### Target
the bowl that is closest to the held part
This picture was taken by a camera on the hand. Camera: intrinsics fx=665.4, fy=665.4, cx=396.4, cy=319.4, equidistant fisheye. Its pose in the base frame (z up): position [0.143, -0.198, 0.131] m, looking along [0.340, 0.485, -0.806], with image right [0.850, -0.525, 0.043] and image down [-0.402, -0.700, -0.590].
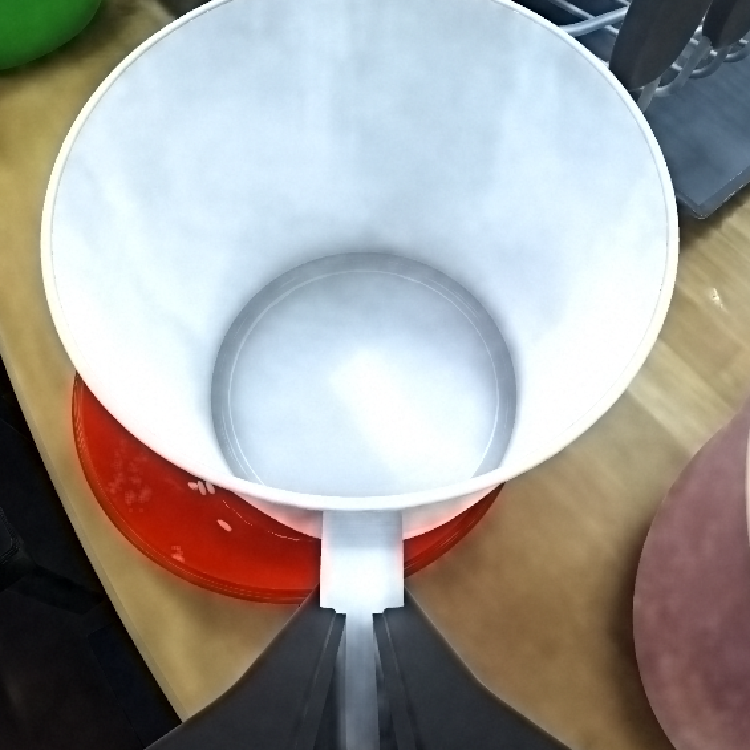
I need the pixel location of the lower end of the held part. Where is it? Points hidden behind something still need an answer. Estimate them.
(363, 391)
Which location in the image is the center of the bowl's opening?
(293, 374)
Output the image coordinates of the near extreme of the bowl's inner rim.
(310, 593)
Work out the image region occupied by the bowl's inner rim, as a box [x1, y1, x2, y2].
[84, 219, 513, 589]
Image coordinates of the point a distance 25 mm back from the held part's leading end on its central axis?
(362, 349)
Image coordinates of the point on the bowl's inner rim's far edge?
(286, 218)
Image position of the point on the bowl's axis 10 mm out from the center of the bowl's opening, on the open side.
(290, 351)
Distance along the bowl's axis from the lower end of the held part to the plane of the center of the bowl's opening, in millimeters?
9.3 mm
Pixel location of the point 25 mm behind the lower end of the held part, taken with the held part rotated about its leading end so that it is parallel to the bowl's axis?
(363, 324)
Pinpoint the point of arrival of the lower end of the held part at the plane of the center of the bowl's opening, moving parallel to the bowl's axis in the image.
(363, 411)
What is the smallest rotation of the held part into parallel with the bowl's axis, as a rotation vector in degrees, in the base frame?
[-10, 7, 0]
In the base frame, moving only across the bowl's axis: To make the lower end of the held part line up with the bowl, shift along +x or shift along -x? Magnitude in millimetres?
9.5 mm -x
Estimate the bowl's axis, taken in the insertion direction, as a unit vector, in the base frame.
[0.00, 0.00, -1.00]
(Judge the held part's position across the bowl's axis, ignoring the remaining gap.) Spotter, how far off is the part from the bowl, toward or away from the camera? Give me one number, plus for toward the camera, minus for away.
+11.4 mm
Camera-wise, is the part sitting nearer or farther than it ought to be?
nearer
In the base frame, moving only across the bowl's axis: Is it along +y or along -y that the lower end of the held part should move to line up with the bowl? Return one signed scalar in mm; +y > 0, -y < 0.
16.8
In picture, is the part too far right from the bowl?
Yes
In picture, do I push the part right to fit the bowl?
No
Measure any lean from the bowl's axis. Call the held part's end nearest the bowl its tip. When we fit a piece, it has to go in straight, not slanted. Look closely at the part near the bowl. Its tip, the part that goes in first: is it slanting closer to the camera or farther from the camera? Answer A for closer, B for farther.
B
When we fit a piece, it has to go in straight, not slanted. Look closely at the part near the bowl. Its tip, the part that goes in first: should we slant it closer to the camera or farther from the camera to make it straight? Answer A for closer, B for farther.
A
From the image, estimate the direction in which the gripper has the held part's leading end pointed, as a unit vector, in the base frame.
[0.12, 0.18, -0.98]
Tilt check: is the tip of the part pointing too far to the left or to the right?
right
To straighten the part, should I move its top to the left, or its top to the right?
Top to the right
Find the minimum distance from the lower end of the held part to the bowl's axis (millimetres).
19.3
